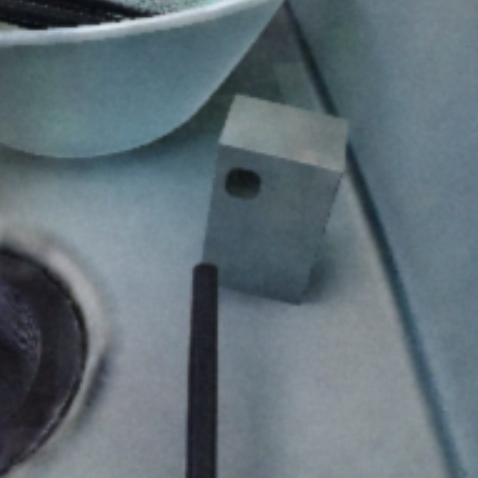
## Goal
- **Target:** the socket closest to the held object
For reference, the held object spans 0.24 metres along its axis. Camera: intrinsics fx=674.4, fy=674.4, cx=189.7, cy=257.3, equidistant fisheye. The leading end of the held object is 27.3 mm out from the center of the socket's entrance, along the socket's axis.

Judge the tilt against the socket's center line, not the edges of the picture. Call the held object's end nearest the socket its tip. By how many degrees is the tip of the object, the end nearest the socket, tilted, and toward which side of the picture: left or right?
13° to the left

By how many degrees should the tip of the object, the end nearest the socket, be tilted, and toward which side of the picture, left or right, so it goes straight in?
13° to the right

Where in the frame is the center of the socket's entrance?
(242, 184)

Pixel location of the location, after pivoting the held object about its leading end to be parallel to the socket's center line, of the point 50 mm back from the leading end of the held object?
(156, 424)

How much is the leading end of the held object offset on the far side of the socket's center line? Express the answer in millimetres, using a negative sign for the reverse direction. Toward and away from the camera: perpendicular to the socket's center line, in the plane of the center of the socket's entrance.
+10.2

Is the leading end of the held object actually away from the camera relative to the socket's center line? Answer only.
Yes

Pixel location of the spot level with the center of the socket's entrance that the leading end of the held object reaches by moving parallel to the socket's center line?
(224, 205)

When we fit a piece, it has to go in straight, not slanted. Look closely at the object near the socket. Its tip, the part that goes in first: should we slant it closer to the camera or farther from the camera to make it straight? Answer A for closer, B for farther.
B

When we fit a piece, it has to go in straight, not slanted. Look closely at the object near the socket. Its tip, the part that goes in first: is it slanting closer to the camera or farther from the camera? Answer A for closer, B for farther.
A

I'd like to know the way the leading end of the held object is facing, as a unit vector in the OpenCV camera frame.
[0.02, -0.80, 0.60]

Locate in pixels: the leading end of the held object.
(205, 269)

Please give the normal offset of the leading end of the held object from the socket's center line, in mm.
10.7 mm
